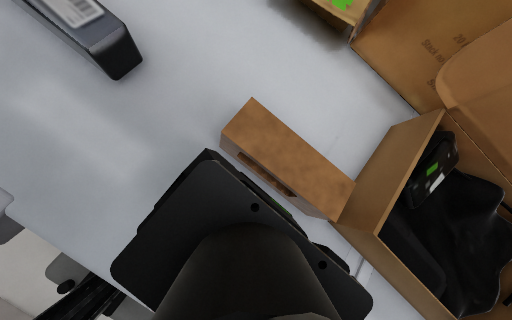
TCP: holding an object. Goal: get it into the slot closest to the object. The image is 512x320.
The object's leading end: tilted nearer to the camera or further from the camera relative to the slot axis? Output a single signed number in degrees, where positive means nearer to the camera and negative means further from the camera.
0
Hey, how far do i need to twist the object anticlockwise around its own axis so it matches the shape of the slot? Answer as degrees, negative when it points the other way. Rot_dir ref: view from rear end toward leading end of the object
-2
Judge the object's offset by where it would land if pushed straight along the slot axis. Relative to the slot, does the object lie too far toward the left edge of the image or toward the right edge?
It lies too far toward the right edge.
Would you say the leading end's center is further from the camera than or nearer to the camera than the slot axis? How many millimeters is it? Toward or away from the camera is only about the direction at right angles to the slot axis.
Hard to tell from this view: somewhere between 11.0 mm nearer and 7.0 mm further. A closer look or another angle would help.
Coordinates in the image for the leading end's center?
[264, 193]
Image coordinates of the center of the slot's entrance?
[265, 175]
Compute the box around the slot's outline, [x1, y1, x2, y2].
[236, 150, 298, 197]
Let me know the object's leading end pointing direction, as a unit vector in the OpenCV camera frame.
[0.62, -0.73, 0.29]
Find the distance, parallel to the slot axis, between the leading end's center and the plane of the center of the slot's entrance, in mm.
17.2 mm
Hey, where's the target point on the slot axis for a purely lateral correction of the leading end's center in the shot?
[256, 188]
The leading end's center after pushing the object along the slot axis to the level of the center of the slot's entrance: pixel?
[273, 180]
